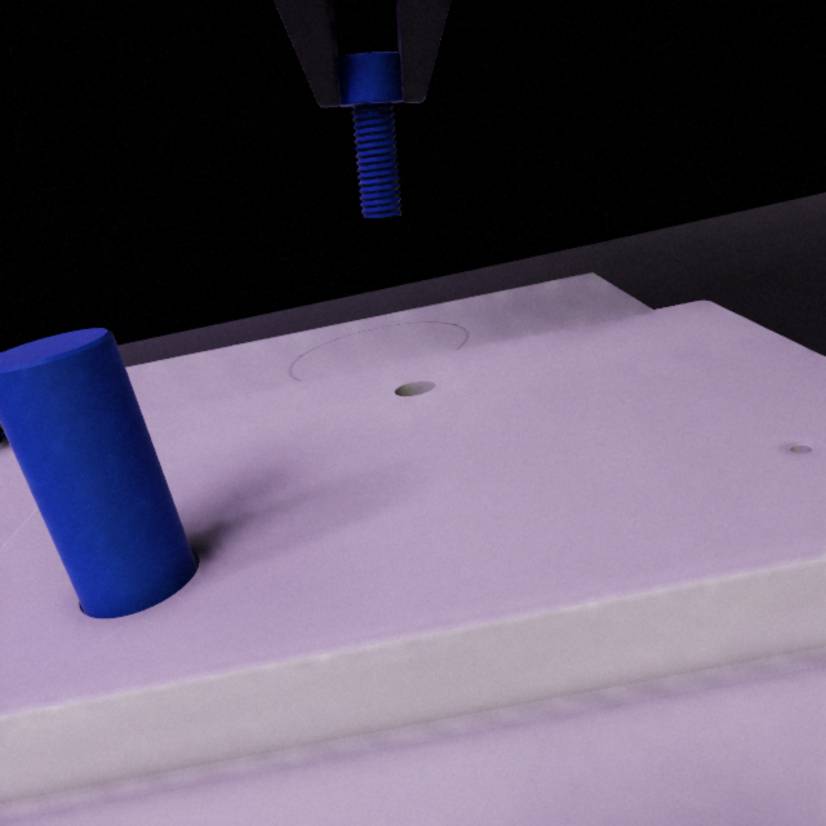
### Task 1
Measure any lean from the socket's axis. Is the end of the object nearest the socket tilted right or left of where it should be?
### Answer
left

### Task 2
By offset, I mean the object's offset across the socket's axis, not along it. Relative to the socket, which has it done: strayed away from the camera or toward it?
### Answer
toward

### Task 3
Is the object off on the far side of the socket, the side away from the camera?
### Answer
No
